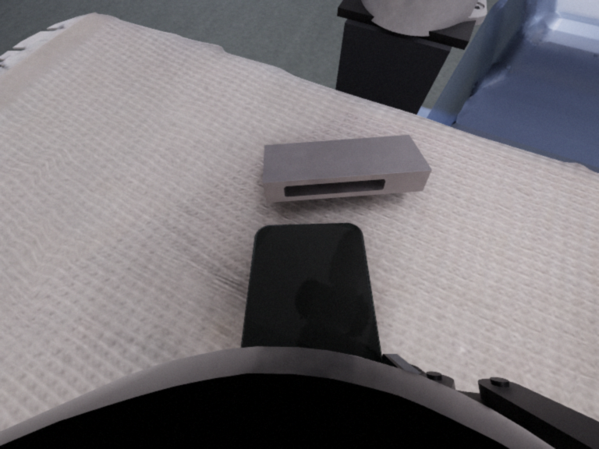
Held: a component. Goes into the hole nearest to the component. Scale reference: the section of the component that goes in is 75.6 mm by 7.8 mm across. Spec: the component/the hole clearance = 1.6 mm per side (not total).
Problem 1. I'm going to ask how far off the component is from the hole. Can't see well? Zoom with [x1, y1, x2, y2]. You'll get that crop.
[170, 80, 470, 380]
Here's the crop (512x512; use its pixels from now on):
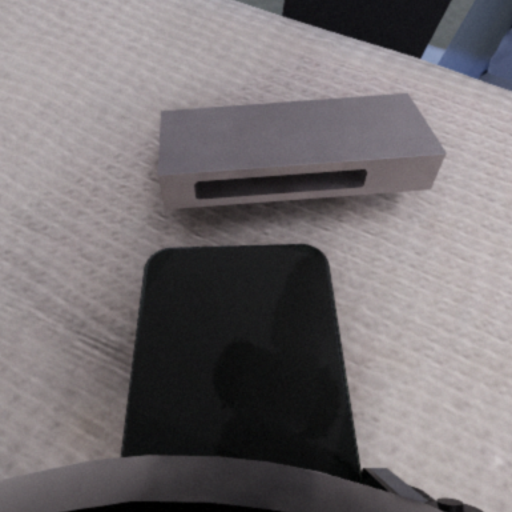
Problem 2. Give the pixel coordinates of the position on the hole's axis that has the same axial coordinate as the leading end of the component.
[291, 233]
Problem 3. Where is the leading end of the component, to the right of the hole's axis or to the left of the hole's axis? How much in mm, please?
left, 24.1 mm
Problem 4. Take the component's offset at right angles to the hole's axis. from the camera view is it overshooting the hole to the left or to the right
to the left
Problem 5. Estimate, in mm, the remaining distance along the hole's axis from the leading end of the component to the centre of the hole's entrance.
30.5 mm
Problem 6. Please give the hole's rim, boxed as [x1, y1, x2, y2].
[193, 168, 368, 199]
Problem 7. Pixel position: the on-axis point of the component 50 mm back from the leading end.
[236, 364]
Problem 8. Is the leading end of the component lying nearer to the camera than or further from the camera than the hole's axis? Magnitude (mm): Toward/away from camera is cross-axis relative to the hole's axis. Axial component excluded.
further, 3.5 mm
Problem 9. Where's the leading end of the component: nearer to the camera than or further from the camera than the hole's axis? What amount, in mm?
further, 3.5 mm
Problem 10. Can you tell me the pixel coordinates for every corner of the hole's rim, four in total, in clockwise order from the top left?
[193, 181], [368, 168], [363, 187], [196, 199]
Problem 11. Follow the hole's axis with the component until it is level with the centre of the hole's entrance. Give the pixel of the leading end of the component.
[230, 199]
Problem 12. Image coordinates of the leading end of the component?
[235, 248]
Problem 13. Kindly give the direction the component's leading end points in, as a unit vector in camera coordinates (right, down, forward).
[0.01, -0.84, 0.55]
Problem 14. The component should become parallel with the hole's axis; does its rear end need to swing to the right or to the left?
right
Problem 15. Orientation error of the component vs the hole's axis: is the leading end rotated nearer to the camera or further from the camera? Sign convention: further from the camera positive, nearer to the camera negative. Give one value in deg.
-6
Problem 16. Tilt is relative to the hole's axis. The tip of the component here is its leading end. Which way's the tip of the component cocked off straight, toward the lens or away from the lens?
Toward
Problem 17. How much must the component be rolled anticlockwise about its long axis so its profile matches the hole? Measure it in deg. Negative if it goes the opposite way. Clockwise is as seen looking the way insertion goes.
-1
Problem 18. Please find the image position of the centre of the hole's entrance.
[280, 184]
